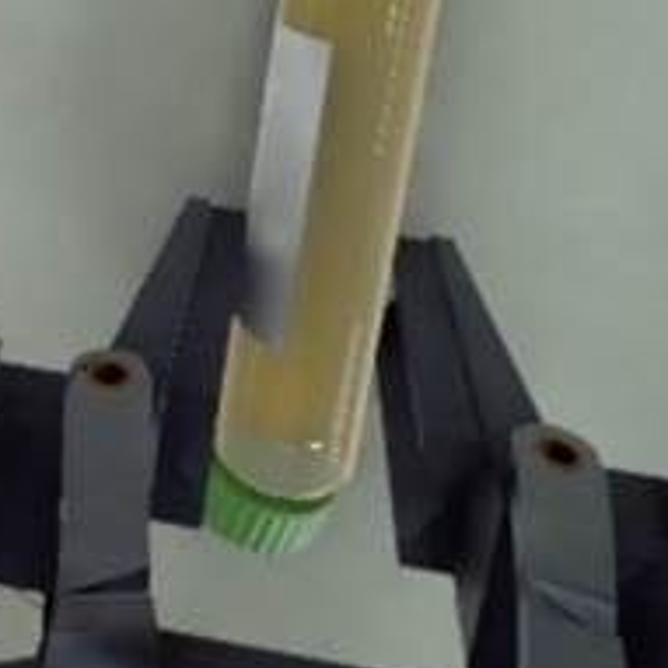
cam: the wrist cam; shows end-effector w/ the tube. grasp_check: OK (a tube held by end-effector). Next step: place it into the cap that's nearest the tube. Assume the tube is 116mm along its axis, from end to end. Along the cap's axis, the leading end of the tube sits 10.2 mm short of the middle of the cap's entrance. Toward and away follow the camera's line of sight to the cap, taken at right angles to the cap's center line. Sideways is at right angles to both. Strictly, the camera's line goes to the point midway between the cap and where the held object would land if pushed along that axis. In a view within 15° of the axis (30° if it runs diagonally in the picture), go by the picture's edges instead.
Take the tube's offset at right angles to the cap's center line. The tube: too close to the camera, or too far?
Too close
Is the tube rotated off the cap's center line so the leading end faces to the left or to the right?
Right
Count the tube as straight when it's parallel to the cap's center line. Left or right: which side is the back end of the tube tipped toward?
Left
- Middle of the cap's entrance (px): (265, 444)
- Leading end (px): (284, 448)
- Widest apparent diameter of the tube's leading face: 142 px
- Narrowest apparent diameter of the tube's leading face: 95 px
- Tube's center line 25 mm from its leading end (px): (302, 334)
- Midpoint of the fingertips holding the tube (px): (311, 275)
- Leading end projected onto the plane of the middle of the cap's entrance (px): (265, 487)
